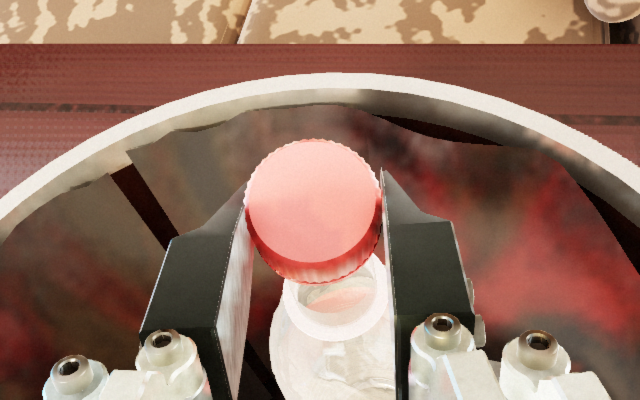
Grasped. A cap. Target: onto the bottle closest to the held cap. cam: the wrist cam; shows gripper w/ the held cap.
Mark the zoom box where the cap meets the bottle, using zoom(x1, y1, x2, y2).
zoom(220, 90, 500, 370)
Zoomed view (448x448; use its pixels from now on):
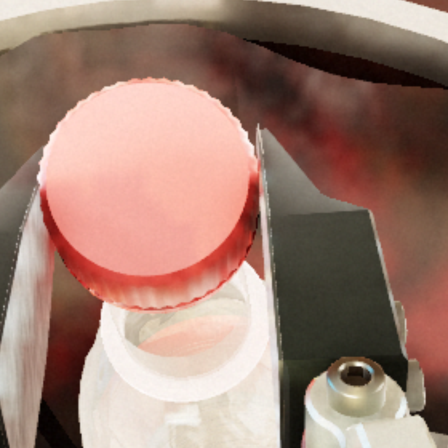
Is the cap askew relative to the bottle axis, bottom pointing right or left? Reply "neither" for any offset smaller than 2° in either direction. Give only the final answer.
neither
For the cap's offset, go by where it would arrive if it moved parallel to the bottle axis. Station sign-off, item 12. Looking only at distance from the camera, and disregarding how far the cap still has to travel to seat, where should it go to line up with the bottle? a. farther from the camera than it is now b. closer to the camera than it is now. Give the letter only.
a
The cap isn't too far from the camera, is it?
No, it isn't.
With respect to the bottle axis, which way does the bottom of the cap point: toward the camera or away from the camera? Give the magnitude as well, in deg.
away, 15°
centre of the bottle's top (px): (184, 316)
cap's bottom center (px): (155, 213)
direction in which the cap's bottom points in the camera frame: [0.06, 0.32, 0.95]
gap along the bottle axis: 45 mm
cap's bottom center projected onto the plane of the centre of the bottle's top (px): (190, 334)
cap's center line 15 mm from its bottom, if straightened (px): (138, 158)
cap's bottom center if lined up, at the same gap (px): (148, 193)
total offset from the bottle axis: 4 mm
